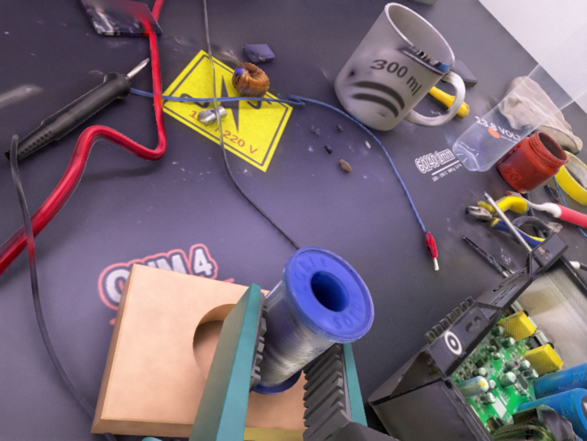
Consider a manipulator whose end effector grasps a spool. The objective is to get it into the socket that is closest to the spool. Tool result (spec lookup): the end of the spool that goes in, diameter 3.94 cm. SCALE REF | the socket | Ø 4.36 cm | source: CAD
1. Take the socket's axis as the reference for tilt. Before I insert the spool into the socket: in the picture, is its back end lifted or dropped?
Lifted
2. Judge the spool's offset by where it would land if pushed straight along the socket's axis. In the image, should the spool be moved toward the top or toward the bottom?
Top
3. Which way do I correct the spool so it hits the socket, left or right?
left
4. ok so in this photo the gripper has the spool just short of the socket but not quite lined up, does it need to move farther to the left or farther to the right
farther to the left
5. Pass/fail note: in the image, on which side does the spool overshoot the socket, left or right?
Right
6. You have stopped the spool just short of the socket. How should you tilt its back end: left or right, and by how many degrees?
Left, 3.7°
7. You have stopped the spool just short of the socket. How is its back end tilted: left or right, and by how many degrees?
Right, 3.7°
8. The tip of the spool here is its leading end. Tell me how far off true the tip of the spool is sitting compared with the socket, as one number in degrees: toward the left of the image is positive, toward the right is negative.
3.7°
